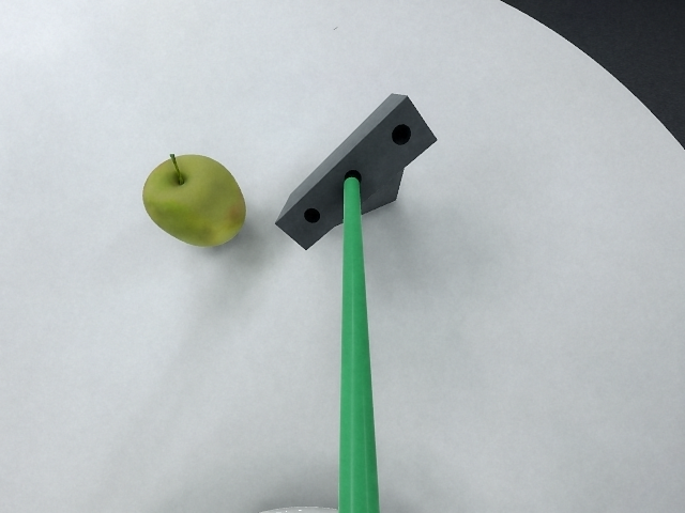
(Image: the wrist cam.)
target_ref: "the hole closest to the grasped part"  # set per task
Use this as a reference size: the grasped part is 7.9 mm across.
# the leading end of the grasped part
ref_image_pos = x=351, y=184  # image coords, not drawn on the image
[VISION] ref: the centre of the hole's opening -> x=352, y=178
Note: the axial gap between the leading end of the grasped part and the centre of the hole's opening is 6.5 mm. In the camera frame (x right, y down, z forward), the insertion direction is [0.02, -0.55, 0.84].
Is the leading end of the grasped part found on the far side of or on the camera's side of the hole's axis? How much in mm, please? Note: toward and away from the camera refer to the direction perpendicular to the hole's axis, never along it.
Far side, 0.9 mm
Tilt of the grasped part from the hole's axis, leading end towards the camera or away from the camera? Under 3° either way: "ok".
Towards
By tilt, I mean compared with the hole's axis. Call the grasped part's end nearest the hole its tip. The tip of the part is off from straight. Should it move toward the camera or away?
away
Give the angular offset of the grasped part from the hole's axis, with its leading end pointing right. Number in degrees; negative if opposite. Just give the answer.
0.6
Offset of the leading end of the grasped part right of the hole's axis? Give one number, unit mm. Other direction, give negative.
-0.8
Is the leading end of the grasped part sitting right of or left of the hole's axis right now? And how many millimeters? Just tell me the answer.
Left, 0.8 mm
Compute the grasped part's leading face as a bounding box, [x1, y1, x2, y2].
[344, 177, 359, 190]
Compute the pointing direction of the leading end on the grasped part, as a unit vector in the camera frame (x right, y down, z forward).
[0.01, -0.70, 0.71]
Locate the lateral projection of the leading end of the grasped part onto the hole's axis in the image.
x=353, y=182
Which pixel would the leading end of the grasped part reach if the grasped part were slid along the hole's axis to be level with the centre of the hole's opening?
x=351, y=180
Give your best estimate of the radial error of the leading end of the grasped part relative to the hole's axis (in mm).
1.2 mm
